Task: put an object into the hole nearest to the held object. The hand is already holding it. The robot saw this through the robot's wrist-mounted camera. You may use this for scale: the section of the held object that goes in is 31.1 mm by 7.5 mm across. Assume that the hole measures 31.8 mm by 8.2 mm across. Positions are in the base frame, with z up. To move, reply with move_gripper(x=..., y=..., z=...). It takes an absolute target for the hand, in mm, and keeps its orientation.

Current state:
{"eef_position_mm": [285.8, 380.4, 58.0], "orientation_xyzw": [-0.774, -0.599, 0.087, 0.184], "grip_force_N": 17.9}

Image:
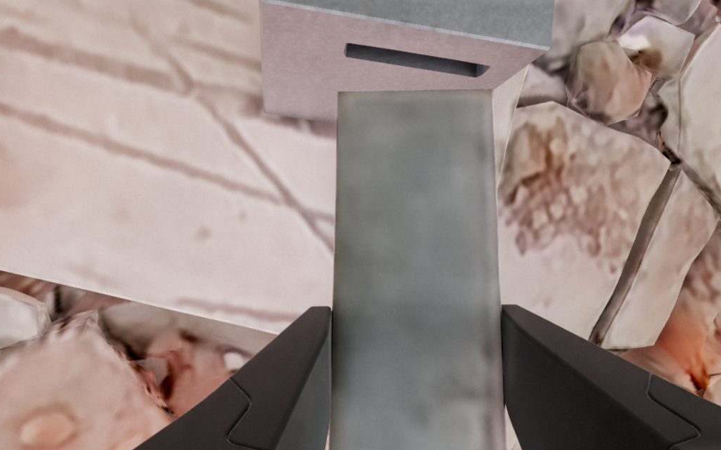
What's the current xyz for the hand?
[285.8, 380.4, 58.0]
